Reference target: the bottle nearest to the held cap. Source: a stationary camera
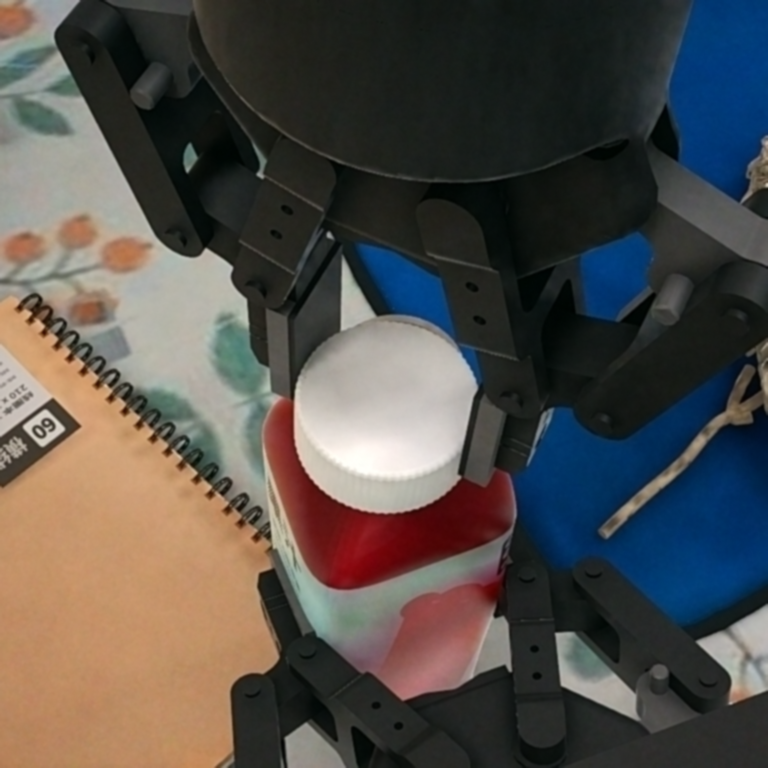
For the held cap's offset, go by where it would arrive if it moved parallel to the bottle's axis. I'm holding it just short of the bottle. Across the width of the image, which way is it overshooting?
To the left.
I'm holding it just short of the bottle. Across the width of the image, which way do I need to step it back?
To the right.
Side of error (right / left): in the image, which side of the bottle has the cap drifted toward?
Left
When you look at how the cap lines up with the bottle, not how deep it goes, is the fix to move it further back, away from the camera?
Yes
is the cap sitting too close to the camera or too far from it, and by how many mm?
too close to the camera, 20.1 mm
